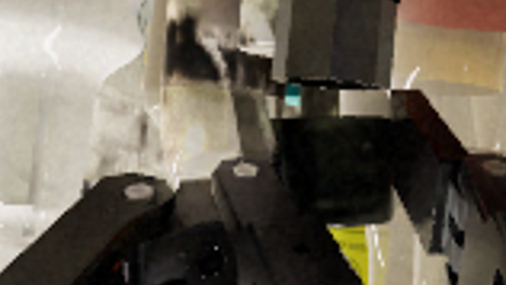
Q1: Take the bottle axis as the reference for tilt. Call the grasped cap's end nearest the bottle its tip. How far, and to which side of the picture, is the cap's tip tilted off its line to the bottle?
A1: 7° to the left

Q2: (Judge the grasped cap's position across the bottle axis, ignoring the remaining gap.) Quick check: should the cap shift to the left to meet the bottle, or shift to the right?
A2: It should shift to the right.

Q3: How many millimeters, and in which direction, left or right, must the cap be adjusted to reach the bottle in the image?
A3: 1.5 mm, right

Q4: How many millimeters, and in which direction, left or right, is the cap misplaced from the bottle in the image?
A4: 1.5 mm, left
